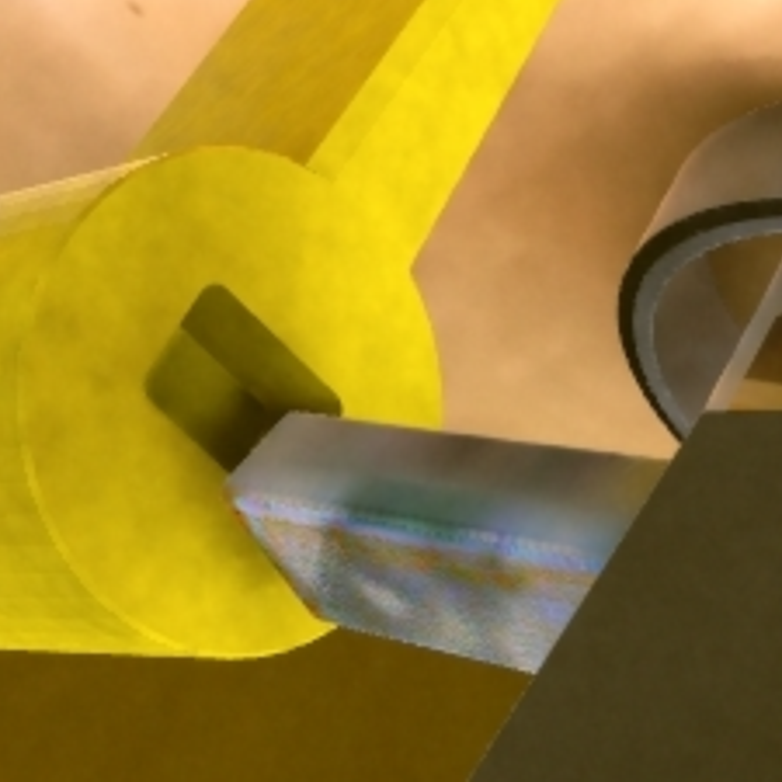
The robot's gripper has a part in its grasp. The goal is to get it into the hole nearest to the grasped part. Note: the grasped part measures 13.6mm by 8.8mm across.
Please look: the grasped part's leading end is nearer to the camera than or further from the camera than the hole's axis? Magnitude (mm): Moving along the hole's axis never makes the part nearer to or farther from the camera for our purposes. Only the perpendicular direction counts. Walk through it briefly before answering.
Leading end at (300, 515), hole at (246, 398)
Gap along the axis ≈ 5.4 mm
Pushed straight in, it lands at (257, 516)
Its miss has a component of 4.1 px further from the camera
Scale that way ≈ 11.38 px/mm
Offset = 4.1 / 11.38 = 0.4 mm
So: Further, 0.4 mm
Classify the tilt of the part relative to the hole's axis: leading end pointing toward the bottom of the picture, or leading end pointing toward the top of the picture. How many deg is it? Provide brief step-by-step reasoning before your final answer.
Leading end at (300, 515)
20 mm back along its center line: (473, 547)
If it were straight, that would be at (480, 508)
The difference has a component of 38.1 px toward the bottom of the picture
At about 15.65 px/mm, that's 38.1 / 15.65 = 2.4 mm
Its rear end leans asin(2.4 / 20) = 7° that way, so its leading end points toward the top of the picture
So: Up, 7°
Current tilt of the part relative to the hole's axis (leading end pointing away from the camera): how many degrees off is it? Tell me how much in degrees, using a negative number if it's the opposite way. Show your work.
If it were straight, the part would be seen about 35° from end-on
It's seen about 34° from end-on
Its rear end leans 35 - 34 = 1° nearer to the camera, so its leading end points further from the camera
So: 1
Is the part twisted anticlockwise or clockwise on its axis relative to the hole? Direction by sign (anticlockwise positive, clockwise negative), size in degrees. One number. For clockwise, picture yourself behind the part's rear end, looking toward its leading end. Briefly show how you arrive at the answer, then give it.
Across its leading end, its midline runs from (261, 559) to (339, 471)
Matched to the hole, that would run from (266, 565) to (334, 465)
So it's rolled about 8° clockwise
So: -8
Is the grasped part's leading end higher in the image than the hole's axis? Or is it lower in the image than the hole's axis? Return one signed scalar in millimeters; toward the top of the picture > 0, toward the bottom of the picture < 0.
-8.6
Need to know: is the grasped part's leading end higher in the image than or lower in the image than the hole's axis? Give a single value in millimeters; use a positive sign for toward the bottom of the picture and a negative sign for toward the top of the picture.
8.6
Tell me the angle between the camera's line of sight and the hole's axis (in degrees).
34°
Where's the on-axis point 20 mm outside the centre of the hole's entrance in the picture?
(415, 380)
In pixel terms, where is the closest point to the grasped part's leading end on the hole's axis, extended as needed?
(289, 393)
